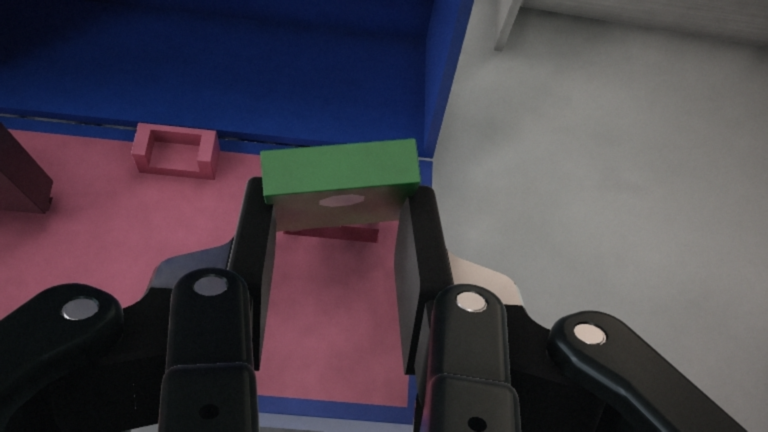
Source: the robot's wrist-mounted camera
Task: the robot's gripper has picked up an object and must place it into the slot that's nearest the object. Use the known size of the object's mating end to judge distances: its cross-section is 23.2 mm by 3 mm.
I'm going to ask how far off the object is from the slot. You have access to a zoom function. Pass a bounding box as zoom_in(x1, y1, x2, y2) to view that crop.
zoom_in(200, 0, 510, 310)
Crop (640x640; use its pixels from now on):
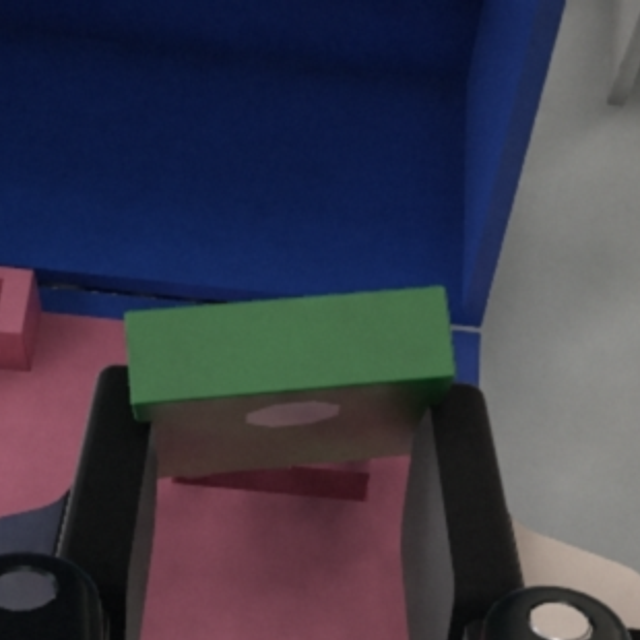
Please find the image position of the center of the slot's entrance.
(272, 478)
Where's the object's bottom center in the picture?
(276, 465)
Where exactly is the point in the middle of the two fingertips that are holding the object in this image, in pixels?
(286, 446)
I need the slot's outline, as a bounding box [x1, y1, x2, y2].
[172, 455, 370, 500]
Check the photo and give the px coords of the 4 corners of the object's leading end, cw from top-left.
(189, 465), (360, 450), (362, 464), (191, 480)
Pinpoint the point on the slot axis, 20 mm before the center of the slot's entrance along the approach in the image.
(278, 407)
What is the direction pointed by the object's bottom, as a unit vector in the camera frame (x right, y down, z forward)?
[-0.09, 0.22, 0.97]
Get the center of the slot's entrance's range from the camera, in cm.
19.3 cm
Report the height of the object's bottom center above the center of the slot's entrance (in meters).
0.0005
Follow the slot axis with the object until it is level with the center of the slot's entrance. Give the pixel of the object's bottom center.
(276, 466)
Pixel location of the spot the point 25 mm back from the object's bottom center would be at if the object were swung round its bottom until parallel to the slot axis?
(285, 372)
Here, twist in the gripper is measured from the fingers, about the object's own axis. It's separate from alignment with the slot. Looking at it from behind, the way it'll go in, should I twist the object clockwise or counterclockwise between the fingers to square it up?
clockwise
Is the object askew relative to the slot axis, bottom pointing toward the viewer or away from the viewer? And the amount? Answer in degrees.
12.4 degrees away
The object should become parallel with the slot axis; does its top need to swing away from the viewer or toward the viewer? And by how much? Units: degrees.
12.4 degrees away
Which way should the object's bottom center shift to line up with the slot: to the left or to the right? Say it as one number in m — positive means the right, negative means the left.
-0.0004
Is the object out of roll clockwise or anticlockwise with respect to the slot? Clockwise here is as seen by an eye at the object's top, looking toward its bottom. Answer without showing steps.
anticlockwise
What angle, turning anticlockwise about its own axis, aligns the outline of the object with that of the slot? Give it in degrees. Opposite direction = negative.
-11.3
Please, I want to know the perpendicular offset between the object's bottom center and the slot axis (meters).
0.0017
